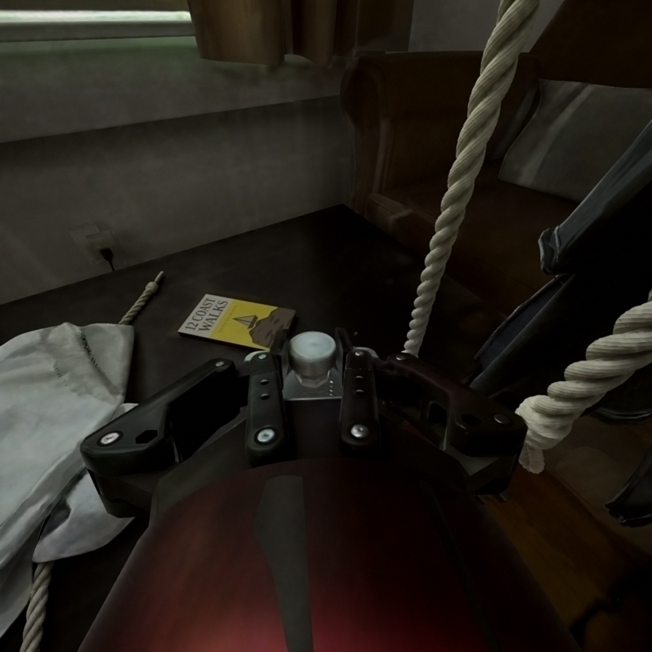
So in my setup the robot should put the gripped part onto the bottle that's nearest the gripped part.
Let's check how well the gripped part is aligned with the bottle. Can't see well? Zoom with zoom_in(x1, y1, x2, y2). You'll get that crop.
zoom_in(260, 320, 360, 420)
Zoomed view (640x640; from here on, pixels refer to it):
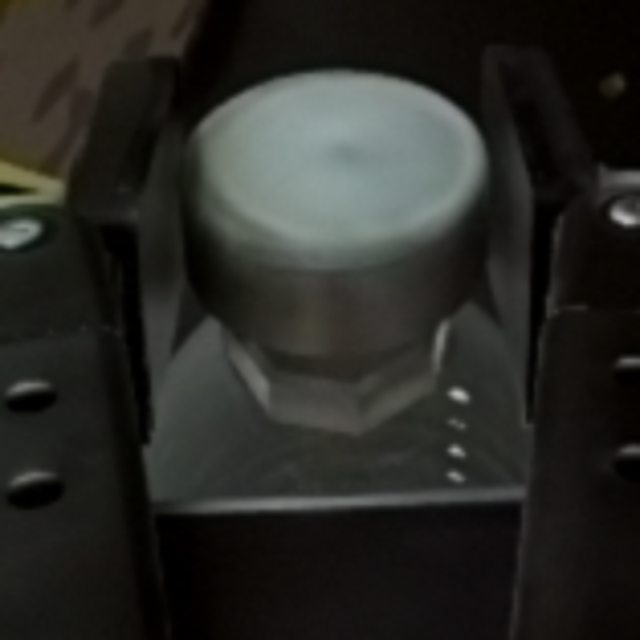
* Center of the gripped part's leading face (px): (337, 250)
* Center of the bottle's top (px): (336, 293)
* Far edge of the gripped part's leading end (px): (330, 157)
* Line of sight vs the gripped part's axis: 49°
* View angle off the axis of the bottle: 32°
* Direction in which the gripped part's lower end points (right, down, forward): [0.01, 0.83, 0.56]
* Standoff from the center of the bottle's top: 13.1 mm
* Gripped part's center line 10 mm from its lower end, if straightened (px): (333, 191)
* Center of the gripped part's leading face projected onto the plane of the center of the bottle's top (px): (341, 320)
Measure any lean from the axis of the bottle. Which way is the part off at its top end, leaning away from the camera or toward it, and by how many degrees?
Away from the camera, 16°
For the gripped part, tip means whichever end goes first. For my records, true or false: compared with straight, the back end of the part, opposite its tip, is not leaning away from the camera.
False
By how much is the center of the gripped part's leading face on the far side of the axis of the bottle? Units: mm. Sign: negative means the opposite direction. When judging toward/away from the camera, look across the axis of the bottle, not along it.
-3.2
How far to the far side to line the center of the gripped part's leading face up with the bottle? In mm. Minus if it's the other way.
3.2
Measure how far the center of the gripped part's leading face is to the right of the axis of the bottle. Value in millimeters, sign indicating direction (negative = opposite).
0.3
